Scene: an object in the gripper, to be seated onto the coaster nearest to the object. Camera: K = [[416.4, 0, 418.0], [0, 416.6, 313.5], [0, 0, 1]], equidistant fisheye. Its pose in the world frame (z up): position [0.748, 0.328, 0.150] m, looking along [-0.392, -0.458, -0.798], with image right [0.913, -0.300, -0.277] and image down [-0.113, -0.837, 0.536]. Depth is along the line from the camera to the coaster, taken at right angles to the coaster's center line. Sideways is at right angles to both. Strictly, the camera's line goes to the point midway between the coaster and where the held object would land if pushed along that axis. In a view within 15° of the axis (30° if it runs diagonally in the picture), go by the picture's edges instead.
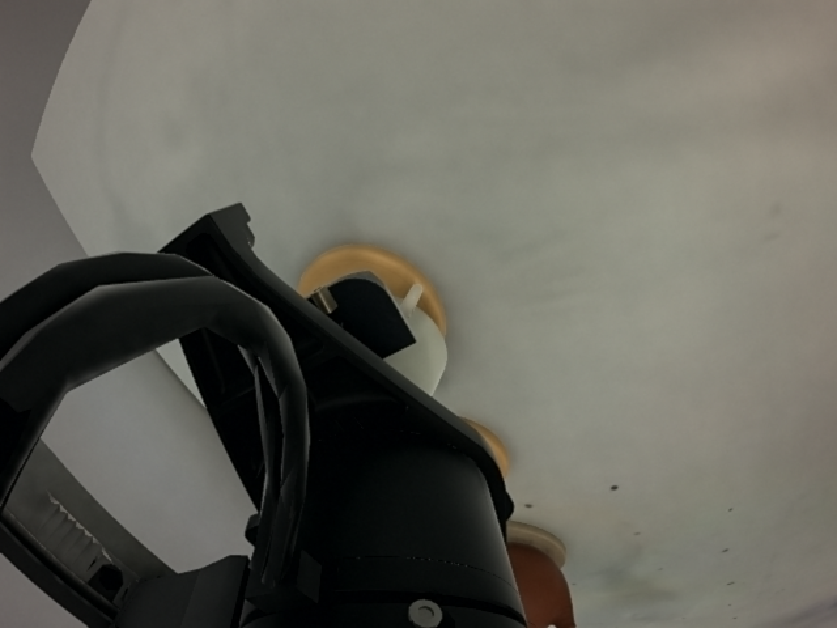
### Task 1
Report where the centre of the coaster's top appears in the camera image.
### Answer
(364, 323)

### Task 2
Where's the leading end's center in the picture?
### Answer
(388, 345)

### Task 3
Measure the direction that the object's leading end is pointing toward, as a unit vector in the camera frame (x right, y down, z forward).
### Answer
[0.28, -0.51, 0.82]

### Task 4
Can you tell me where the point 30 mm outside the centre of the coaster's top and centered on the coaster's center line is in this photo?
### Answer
(337, 364)

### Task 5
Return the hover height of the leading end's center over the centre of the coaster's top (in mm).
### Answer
2.9

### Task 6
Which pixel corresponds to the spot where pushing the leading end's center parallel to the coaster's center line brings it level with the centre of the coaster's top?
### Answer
(390, 341)

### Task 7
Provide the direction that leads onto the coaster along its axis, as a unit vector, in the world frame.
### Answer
[0.00, 0.00, -1.00]

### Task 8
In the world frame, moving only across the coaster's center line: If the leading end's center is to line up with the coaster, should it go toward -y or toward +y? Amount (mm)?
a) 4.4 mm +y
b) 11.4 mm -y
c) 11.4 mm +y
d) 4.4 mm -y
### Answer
c

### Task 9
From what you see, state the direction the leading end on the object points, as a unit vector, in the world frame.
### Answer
[-0.01, -0.03, -1.00]

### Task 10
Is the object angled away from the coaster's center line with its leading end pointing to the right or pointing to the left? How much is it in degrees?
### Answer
1° right

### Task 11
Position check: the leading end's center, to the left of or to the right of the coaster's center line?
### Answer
Right

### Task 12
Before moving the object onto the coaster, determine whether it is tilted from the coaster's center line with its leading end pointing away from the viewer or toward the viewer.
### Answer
Away

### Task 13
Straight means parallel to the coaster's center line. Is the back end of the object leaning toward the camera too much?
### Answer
Yes

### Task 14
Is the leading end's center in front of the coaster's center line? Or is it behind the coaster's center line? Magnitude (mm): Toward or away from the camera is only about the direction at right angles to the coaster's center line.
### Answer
1.4 mm behind

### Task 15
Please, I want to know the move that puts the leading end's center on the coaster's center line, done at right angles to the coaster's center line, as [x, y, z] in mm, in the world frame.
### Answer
[-9.0, 11.4, 0.0]
